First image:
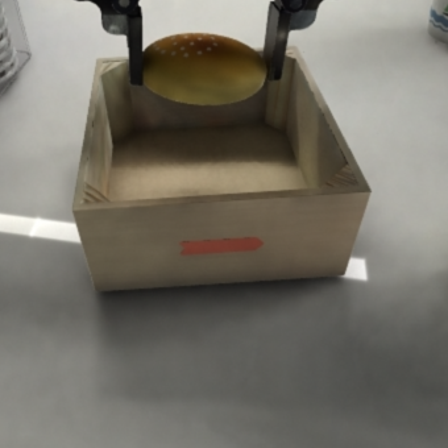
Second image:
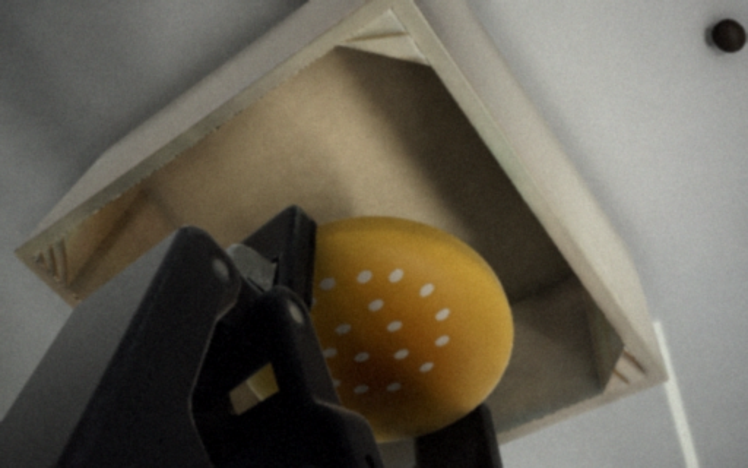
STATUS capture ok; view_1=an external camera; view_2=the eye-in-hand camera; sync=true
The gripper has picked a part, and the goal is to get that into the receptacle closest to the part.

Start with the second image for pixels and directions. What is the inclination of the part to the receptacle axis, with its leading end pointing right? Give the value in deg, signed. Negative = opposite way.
-7
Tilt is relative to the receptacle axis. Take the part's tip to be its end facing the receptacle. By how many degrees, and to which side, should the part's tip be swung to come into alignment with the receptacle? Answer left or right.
7 degrees, right
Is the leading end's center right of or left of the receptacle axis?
Right
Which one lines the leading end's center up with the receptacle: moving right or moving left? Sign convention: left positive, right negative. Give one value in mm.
+9.7
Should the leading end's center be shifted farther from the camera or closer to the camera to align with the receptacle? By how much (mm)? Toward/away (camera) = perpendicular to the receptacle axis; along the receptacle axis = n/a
11.6 mm farther
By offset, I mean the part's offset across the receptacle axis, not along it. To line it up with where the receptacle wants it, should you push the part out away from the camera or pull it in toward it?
Push out
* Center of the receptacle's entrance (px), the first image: (206,112)
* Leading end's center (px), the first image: (201,75)
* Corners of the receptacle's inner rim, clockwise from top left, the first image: (101,61), (292,48), (358,186), (80,204)
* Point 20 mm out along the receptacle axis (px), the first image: (205,80)
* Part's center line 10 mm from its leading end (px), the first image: (202,58)
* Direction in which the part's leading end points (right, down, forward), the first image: [-0.03, 0.82, 0.58]
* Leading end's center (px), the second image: (373,324)
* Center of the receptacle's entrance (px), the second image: (337,315)
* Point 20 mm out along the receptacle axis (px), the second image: (325,365)
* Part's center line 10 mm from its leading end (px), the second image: (373,351)
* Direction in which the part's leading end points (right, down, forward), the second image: [0.00, -0.56, 0.83]
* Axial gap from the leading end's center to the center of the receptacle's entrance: 14.0 mm
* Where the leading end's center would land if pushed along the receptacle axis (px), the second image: (379,291)
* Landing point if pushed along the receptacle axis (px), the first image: (201,96)
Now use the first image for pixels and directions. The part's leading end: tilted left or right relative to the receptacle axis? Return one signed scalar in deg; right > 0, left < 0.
-4
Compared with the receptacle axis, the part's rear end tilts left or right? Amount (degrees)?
4° right
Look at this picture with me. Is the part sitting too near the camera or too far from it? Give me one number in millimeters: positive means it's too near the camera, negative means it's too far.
-14.9 mm
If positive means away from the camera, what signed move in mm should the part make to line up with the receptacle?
-14.9 mm
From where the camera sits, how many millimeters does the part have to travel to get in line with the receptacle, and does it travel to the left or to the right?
2.2 mm, to the right
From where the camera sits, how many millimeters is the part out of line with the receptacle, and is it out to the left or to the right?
2.2 mm, to the left
